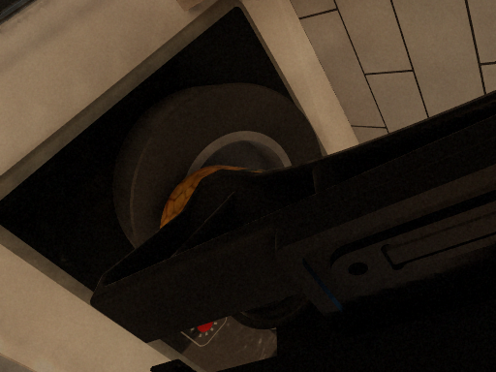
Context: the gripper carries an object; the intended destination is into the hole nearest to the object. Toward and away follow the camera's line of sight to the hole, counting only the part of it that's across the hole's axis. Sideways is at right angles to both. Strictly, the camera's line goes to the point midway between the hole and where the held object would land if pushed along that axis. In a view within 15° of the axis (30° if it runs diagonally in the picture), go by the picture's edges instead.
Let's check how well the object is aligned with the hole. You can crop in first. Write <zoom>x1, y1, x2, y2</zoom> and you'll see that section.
<zoom>40, 50, 330, 340</zoom>
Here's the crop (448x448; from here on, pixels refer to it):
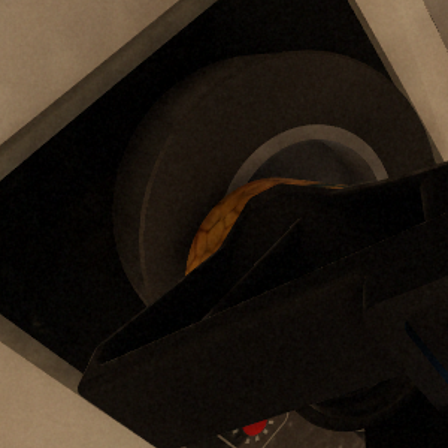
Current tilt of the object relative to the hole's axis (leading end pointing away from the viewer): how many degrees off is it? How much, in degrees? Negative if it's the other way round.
0
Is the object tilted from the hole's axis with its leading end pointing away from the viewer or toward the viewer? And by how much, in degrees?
0°
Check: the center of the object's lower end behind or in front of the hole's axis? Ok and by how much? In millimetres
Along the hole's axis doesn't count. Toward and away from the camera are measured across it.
in front, 10 mm
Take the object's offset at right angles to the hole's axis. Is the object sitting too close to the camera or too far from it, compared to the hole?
Too close
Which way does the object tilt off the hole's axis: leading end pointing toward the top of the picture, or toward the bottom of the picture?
down
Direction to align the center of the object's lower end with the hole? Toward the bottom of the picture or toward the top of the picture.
up
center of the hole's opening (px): (314, 227)
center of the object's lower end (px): (273, 269)
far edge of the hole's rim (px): (371, 261)
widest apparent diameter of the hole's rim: 177 px
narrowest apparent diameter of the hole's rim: 146 px
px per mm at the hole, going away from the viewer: 2.2
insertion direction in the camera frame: [-0.53, -0.20, 0.82]
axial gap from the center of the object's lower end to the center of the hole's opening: 4 mm
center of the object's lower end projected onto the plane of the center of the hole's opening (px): (267, 265)
